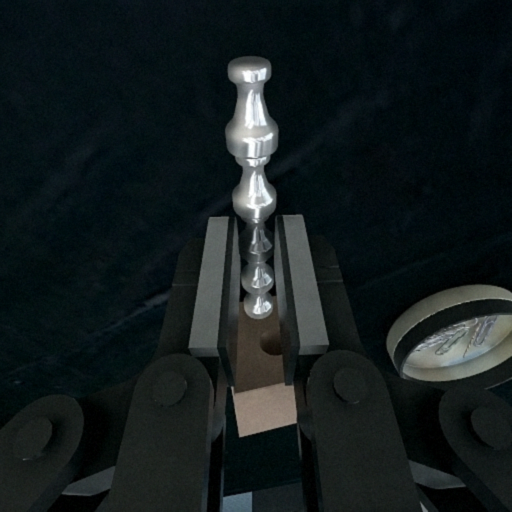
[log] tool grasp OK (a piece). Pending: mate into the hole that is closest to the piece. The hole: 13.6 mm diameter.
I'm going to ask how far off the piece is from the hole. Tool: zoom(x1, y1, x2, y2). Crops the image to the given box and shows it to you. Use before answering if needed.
zoom(140, 190, 370, 420)
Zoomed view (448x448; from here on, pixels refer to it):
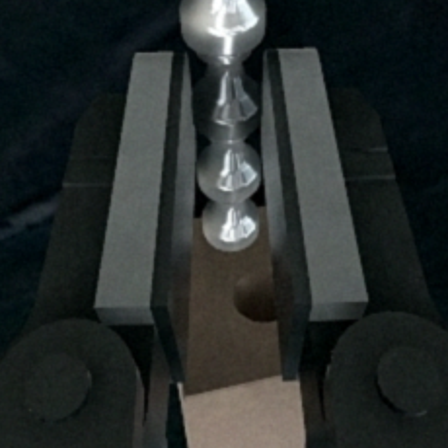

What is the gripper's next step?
Swing the piece's rear end 12° further from the camera, pivoting on its leading end. Move the piece 6.6 mm to the right. Then push it straight in.

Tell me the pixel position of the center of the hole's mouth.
[263, 295]

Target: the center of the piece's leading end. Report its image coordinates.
[230, 227]

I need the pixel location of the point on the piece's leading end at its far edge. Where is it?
[231, 204]

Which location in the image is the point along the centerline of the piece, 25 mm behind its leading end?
[227, 146]

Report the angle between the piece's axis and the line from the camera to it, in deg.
32°

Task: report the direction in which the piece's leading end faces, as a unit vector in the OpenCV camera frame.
[0.03, 0.67, 0.75]

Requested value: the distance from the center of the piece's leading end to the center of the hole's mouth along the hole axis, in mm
21.4 mm

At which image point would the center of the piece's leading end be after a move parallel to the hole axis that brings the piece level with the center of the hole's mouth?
[232, 296]
